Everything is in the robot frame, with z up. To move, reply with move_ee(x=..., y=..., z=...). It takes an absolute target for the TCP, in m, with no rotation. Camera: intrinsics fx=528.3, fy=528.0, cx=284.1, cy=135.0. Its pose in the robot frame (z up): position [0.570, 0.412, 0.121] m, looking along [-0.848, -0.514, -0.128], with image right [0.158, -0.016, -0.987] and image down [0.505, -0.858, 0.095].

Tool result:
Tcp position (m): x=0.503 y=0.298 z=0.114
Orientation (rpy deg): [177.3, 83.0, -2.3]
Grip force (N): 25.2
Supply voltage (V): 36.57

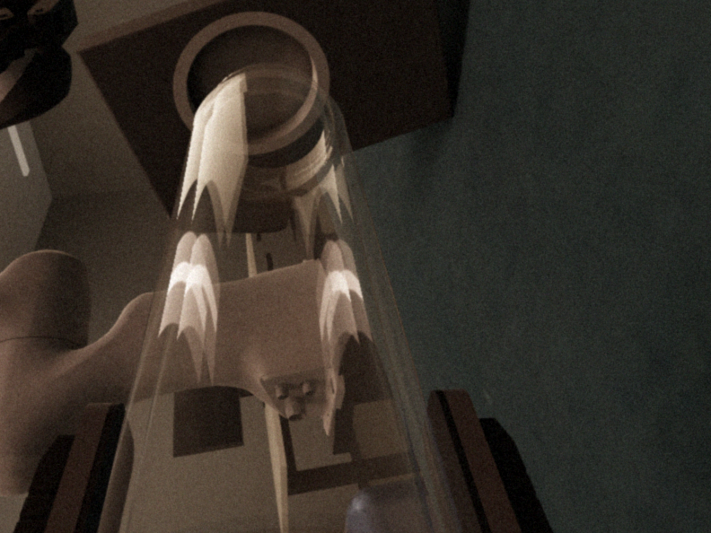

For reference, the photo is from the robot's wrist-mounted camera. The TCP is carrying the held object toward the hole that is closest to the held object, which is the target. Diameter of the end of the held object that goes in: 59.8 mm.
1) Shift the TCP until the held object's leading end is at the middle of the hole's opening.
move_ee(x=0.498, y=0.312, z=0.120)
